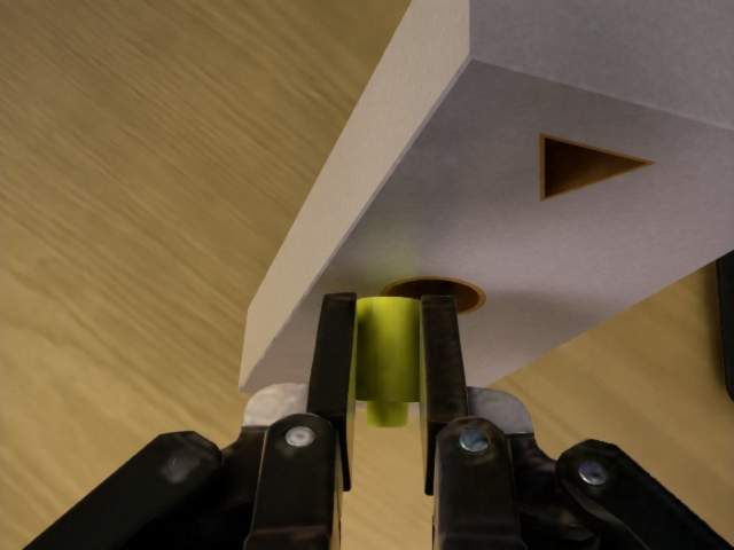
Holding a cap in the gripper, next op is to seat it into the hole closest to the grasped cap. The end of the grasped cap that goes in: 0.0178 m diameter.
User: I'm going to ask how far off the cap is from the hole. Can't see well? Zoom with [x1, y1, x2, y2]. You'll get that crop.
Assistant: [230, 140, 510, 420]
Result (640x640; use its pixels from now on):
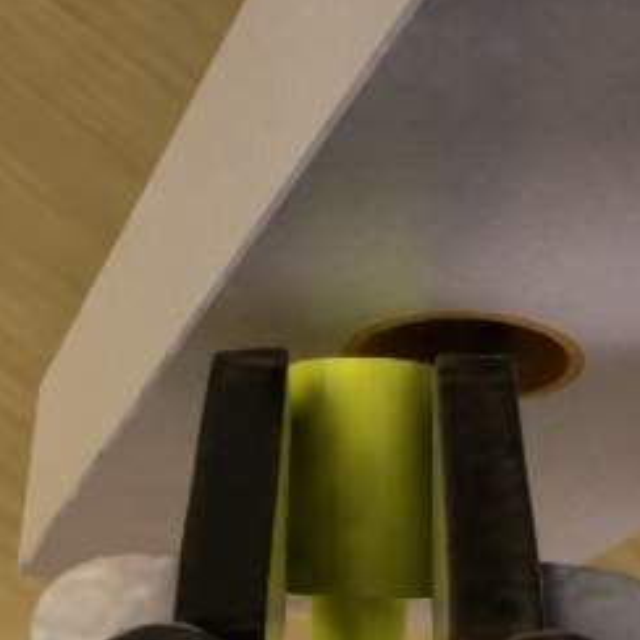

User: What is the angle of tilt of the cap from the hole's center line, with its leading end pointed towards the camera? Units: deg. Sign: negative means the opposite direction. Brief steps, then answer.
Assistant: If it were straight, the cap would be seen about 68° from end-on
It's seen about 82° from end-on
Its tail end leans 82 - 68 = 14° away from the camera, so its leading end points towards the camera
So: +14

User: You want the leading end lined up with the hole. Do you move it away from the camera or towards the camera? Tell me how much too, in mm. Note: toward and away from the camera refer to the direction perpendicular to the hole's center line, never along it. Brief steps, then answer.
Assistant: Leading end at (364, 368), hole at (462, 361)
Gap along the axis ≈ 4.3 mm
Pushed straight in, it lands at (366, 328)
Its miss has a component of 28.9 px towards the camera
Scale that way ≈ 3.87 px/mm
Offset = 28.9 / 3.87 = 7.5 mm
So: 7.5 mm away

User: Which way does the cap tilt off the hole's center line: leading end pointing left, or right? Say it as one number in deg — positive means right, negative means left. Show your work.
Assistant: Leading end at (364, 368)
20 mm back along its center line: (360, 572)
If it were straight, that would be at (355, 564)
The difference has a component of 4.5 px right
At about 10.5 px/mm, that's 4.5 / 10.5 = 0.4 mm
Its tail end leans asin(0.4 / 20) = 1° that way, so its leading end points left
So: -1
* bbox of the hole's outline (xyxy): [356, 318, 569, 399]
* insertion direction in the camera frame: [0.05, -0.91, 0.41]
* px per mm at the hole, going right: 9.7
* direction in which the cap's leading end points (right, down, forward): [0.02, -0.98, 0.17]
